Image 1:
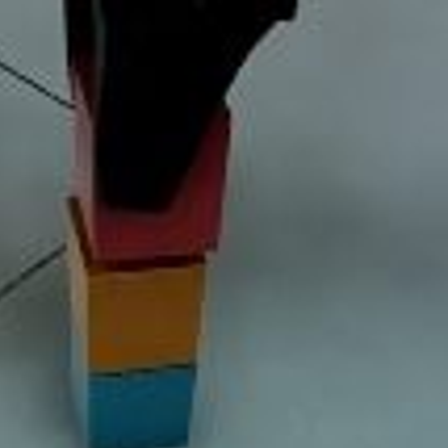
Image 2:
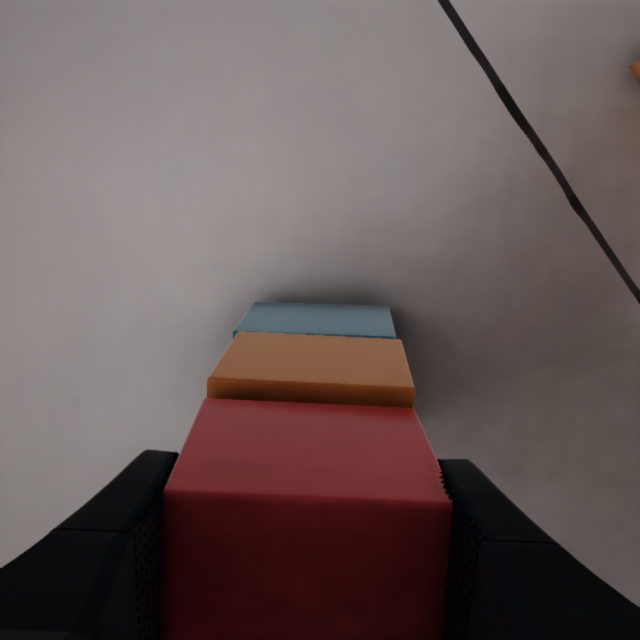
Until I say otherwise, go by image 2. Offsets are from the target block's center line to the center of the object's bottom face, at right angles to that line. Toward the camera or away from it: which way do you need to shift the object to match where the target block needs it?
Toward

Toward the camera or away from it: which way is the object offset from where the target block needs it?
Away

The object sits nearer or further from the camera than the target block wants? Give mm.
Further, 3.1 mm.

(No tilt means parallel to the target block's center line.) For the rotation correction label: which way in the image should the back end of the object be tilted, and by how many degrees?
Left, 4°
